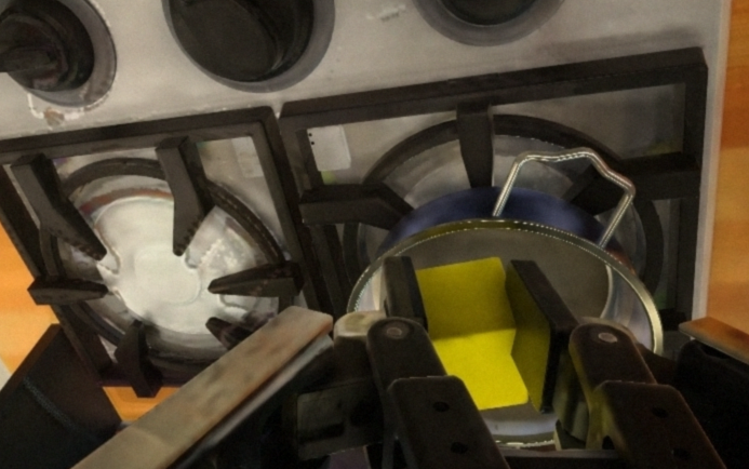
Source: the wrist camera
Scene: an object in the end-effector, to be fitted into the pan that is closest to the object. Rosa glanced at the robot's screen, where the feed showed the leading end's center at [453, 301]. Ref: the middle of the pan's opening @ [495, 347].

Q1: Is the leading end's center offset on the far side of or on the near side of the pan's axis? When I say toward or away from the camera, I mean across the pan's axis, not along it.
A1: near side
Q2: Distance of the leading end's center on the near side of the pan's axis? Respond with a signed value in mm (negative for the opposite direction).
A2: +26.0
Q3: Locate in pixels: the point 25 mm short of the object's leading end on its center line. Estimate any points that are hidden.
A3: [467, 366]
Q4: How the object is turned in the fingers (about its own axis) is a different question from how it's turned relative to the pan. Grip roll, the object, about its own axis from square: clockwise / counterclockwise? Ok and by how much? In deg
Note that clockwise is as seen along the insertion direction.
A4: counterclockwise, 14°
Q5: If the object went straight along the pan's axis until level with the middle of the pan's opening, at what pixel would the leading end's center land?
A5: [455, 282]
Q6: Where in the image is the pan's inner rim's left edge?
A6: [354, 332]
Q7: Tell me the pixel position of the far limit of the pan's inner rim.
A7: [487, 439]
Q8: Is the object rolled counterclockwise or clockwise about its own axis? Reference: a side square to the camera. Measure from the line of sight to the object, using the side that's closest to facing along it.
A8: clockwise
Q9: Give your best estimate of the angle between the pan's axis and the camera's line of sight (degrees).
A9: 45°
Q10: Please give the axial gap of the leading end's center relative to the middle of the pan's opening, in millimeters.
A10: 9.1 mm
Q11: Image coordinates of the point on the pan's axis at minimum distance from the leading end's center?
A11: [494, 368]
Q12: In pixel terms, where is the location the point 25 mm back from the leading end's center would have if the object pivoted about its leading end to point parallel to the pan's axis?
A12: [446, 364]
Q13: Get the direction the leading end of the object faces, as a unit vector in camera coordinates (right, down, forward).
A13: [-0.01, -0.57, 0.82]
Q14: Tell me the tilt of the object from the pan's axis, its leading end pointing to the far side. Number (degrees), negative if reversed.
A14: -1
